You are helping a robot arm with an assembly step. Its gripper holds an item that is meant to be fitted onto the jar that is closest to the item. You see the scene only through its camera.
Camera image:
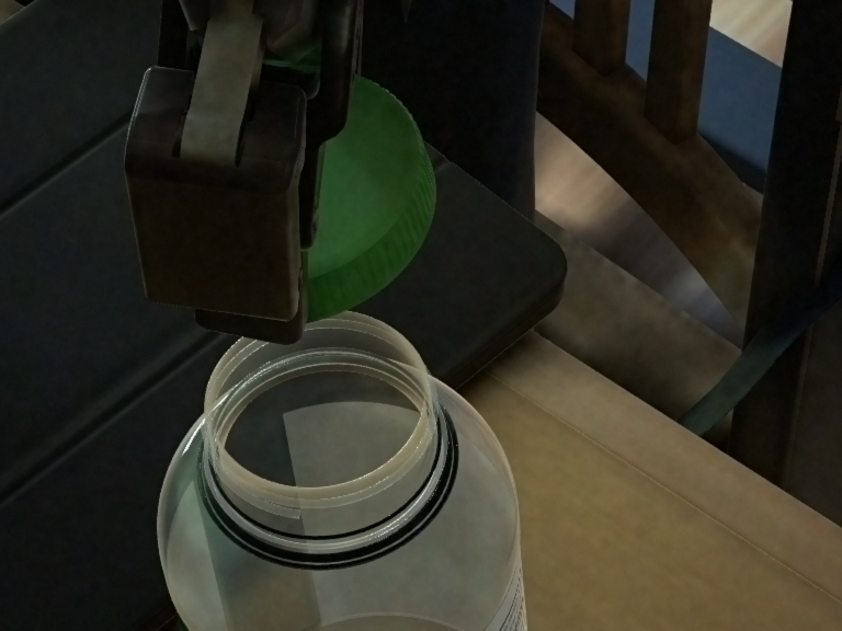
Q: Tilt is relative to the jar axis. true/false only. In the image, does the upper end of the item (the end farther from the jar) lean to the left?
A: true
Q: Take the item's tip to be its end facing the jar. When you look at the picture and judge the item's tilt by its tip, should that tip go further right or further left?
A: The tip should go further left.
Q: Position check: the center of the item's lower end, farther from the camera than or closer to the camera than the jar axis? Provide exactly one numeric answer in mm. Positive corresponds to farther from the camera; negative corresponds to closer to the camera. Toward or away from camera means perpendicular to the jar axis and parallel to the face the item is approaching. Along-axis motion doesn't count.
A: 21.6
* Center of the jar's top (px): x=317, y=398
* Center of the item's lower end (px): x=292, y=209
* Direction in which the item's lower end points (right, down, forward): [0.18, 0.59, 0.79]
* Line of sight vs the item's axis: 41°
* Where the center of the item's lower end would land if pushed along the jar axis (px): x=310, y=316
